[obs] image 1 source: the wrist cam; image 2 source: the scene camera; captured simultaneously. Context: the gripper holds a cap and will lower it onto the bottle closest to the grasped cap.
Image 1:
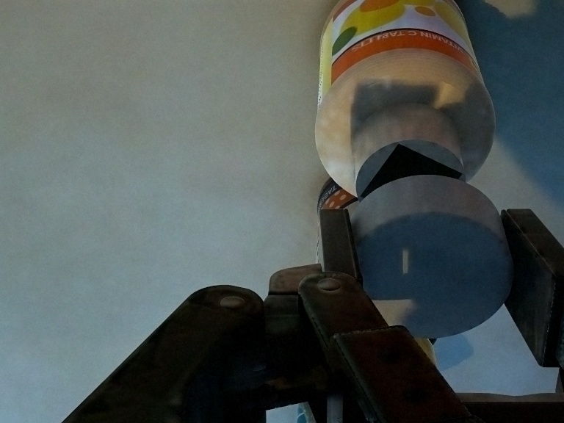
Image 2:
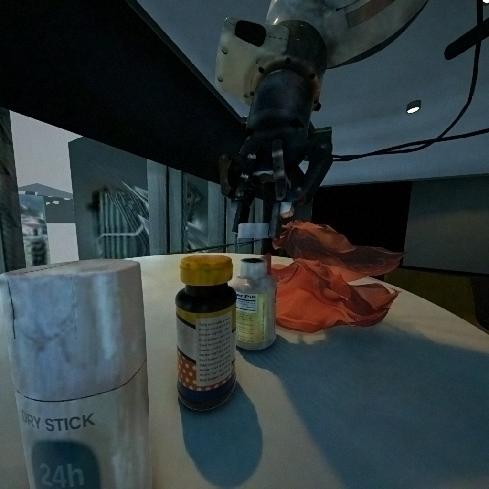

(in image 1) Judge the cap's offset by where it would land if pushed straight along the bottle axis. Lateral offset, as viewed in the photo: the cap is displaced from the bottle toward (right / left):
Right
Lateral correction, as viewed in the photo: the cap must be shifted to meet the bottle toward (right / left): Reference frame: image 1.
Left
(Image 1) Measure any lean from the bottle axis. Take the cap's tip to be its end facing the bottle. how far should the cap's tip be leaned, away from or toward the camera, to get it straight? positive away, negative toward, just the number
-4°
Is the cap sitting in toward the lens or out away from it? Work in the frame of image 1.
in
